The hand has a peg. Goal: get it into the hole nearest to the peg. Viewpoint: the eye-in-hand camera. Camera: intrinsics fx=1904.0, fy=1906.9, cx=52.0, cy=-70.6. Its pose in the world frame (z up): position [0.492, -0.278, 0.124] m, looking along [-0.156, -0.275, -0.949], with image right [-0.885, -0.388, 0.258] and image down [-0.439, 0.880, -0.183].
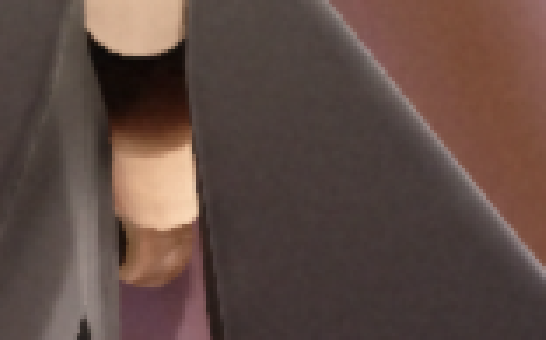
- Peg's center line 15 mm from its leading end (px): (152, 103)
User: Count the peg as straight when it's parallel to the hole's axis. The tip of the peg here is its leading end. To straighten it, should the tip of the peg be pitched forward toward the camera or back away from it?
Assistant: The tip should be pitched forward toward the camera.
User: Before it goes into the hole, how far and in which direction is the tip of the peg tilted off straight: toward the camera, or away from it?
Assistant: 18° away from the camera
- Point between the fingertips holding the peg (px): (151, 57)
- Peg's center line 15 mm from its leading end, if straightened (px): (265, 161)
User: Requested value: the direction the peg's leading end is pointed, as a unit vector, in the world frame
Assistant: [-0.37, 0.02, -0.93]
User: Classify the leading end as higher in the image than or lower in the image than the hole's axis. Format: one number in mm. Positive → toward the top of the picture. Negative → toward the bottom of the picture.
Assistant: 3
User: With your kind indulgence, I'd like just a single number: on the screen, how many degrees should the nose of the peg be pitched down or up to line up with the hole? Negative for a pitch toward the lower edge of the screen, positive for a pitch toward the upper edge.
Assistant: +13°
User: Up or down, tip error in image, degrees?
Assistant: Down 13°
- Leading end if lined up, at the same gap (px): (177, 234)
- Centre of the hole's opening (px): (147, 237)
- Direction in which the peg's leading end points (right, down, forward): [0.08, 0.35, 0.93]
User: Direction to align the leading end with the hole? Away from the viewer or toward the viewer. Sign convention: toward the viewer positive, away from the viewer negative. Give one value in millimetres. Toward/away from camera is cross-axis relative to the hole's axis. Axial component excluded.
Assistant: 0
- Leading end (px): (161, 180)
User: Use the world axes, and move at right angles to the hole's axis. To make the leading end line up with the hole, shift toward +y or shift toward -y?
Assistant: +y
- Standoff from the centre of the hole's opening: 5 mm
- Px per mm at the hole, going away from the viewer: 17.3
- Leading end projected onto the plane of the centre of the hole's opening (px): (132, 185)
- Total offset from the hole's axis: 3 mm
